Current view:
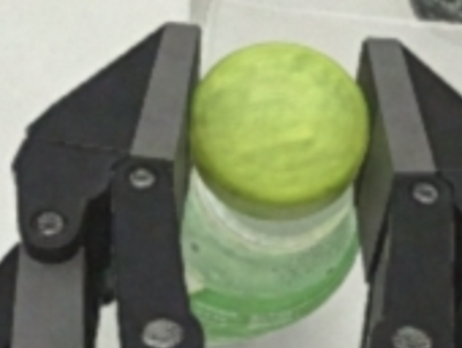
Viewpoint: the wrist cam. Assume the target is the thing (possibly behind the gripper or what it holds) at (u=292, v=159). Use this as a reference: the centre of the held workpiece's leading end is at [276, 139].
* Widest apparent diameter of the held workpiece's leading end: 174 px
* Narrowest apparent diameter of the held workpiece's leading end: 157 px
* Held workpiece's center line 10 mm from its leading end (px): [279, 120]
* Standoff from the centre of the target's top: 3.5 mm
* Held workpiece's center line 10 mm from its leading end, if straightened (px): [290, 121]
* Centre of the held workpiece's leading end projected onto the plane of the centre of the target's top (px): [271, 145]
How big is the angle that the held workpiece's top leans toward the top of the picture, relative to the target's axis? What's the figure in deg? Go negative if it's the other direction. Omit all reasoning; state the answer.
1
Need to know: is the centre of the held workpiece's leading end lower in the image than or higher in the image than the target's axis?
Higher
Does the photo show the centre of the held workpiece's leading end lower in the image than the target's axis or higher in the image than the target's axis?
Higher
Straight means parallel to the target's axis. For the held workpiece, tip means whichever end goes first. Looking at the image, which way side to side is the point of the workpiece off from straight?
Right
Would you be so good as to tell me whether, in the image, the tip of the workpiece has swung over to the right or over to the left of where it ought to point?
It has swung 10° over to the right.
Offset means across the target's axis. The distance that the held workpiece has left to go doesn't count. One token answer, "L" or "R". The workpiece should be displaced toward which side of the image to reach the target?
R
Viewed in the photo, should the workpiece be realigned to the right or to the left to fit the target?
Right
